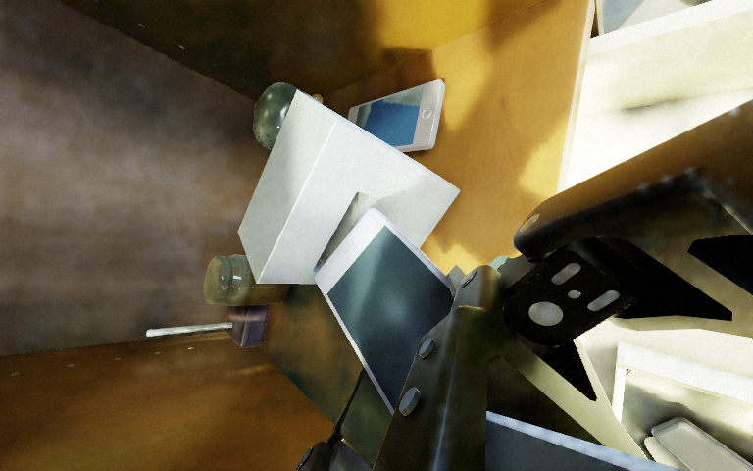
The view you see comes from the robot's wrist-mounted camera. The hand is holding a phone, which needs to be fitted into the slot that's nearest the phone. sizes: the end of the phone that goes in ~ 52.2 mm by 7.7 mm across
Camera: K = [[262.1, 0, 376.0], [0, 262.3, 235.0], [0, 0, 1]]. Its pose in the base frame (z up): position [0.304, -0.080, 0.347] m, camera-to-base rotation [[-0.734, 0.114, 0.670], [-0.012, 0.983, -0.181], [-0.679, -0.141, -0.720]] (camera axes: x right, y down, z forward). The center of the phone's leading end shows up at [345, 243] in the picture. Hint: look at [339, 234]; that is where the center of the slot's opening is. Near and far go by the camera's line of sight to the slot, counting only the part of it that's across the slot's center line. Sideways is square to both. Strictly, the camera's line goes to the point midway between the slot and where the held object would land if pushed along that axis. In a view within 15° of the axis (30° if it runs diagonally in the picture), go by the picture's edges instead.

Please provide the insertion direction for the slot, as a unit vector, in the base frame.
[0.74, -0.68, 0.00]
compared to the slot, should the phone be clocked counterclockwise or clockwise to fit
counterclockwise
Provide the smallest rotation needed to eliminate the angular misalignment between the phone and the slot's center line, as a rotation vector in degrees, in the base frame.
[0, 0, -1]
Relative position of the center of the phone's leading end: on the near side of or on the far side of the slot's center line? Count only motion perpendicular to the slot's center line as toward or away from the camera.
Far side
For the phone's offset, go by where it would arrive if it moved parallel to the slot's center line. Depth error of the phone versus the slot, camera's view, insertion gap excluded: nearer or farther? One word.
farther
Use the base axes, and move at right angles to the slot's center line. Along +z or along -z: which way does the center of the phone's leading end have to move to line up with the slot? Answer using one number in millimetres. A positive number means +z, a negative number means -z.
+3.7
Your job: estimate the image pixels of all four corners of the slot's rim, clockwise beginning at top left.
[357, 191], [369, 195], [325, 272], [312, 271]
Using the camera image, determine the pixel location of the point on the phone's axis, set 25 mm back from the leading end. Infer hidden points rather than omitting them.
[368, 273]
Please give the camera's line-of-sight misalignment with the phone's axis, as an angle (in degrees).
48.6°
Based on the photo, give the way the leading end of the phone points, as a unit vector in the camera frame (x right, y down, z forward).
[-0.53, -0.57, 0.62]
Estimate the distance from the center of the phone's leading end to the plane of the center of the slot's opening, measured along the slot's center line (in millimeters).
3.5 mm
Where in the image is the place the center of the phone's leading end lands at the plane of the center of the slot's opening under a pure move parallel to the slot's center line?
[342, 239]
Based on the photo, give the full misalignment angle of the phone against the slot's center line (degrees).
0.6°
